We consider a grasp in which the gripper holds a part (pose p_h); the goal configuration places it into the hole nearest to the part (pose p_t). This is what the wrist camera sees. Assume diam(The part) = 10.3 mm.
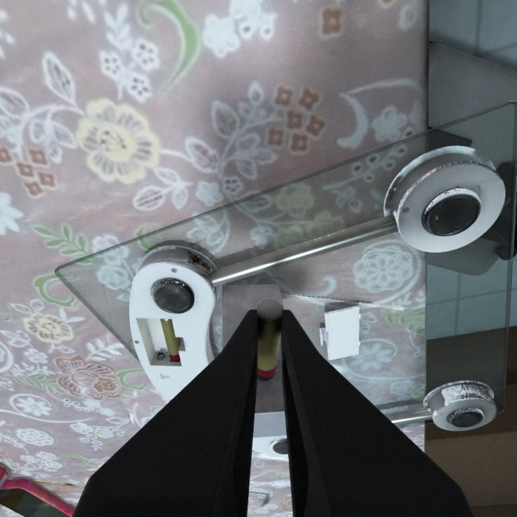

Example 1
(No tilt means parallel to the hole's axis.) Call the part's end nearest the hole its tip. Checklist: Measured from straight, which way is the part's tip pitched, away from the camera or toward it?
The tip is pitched 8° away from the camera.
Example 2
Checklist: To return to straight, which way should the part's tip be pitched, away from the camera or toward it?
The tip should be pitched 8° toward the camera.
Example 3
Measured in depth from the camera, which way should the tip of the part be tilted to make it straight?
Toward the camera
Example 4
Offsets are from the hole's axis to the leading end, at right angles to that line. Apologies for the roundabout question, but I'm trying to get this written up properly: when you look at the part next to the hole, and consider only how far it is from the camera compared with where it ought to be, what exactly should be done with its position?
Move it farther from the camera
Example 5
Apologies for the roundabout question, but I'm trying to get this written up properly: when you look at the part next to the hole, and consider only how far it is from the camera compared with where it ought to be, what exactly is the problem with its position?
It's too close to the camera
